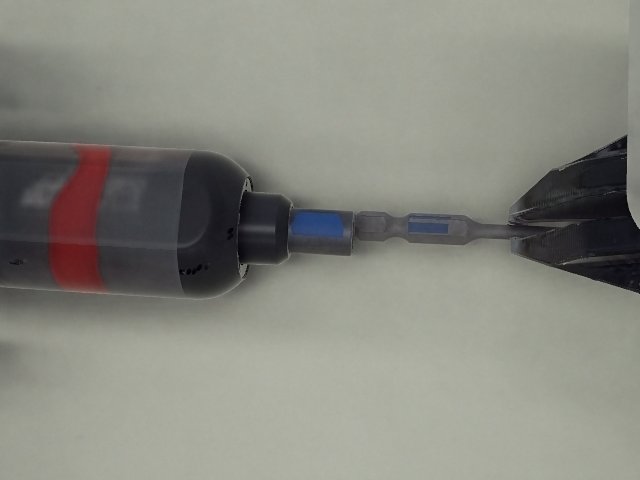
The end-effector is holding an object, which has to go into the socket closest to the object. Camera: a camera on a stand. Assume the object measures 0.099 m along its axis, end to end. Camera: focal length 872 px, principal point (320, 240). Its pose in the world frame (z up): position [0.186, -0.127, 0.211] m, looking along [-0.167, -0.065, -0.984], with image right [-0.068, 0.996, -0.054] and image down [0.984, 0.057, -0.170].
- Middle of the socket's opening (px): (353, 233)
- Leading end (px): (356, 225)
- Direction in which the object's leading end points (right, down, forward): [-0.99, -0.05, 0.13]
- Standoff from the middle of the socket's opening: 0.4 mm
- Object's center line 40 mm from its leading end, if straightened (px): (527, 235)
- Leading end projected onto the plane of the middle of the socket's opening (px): (354, 225)
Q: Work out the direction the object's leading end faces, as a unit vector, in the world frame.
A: [0.00, -1.00, -0.07]
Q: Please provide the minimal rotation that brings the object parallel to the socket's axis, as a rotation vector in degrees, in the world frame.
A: [-4, 0, 0]
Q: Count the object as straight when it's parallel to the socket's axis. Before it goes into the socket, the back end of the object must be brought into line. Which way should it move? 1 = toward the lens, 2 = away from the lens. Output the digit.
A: 2
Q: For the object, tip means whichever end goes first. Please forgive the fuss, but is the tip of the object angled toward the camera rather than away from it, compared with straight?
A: No
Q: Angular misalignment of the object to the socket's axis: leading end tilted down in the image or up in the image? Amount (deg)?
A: Down, 1 degree
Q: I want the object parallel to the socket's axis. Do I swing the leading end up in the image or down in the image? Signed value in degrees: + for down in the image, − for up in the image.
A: -1
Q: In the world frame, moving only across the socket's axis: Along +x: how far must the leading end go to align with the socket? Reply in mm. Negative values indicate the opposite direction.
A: 3.2
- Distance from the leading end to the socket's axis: 7.8 mm
